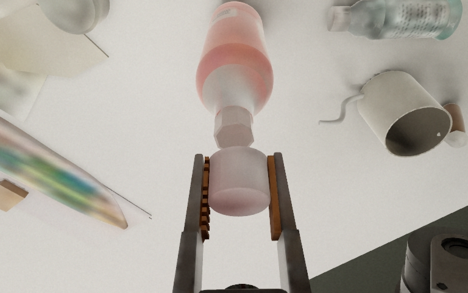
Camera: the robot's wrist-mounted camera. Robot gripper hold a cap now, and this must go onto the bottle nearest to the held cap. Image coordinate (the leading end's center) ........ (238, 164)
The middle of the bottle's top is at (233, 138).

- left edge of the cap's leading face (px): (207, 165)
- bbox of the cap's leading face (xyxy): [207, 146, 268, 180]
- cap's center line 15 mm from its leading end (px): (238, 190)
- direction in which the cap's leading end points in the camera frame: [-0.01, -0.79, 0.61]
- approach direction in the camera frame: [0.00, -0.62, 0.78]
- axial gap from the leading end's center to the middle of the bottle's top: 26 mm
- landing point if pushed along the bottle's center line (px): (237, 135)
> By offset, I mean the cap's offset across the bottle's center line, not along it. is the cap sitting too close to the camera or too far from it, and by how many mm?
too close to the camera, 2 mm
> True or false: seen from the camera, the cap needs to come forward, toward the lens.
False
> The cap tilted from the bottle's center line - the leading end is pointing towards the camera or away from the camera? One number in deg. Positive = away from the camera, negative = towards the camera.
-14
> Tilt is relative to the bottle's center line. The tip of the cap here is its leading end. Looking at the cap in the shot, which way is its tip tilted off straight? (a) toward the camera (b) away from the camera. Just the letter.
a
